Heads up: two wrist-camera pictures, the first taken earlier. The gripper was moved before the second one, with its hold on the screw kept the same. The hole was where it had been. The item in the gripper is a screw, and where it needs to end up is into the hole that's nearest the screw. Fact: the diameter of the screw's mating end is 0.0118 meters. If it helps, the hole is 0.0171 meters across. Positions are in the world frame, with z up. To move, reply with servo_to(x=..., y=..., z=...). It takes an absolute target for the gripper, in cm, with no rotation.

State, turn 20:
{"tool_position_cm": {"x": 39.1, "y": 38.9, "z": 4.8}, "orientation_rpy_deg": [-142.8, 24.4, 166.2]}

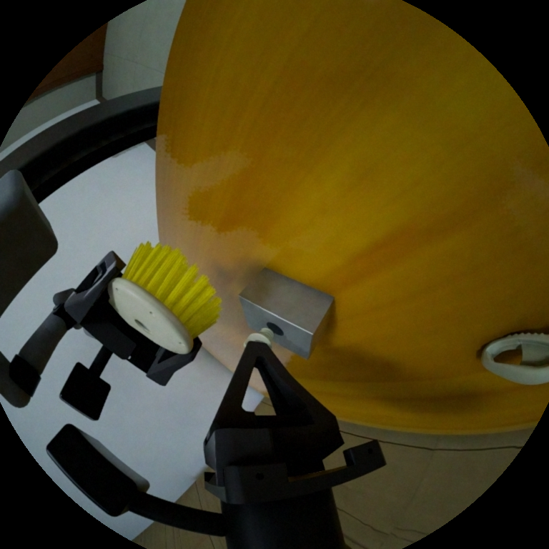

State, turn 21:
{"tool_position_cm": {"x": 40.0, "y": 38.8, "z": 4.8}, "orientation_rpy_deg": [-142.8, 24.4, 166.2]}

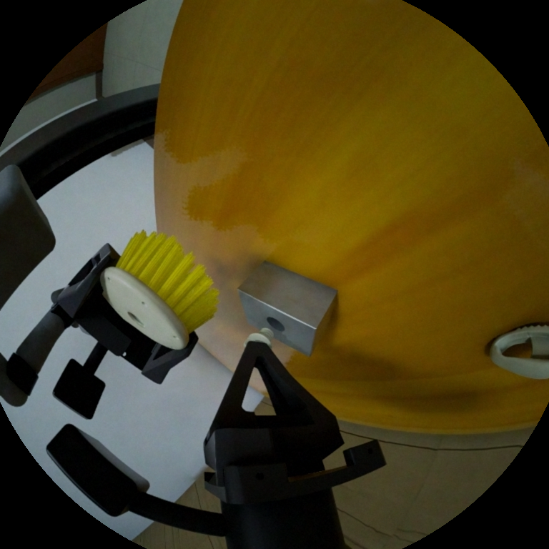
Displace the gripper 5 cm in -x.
servo_to(x=35.0, y=38.8, z=4.8)

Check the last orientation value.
[-142.8, 24.4, 166.2]
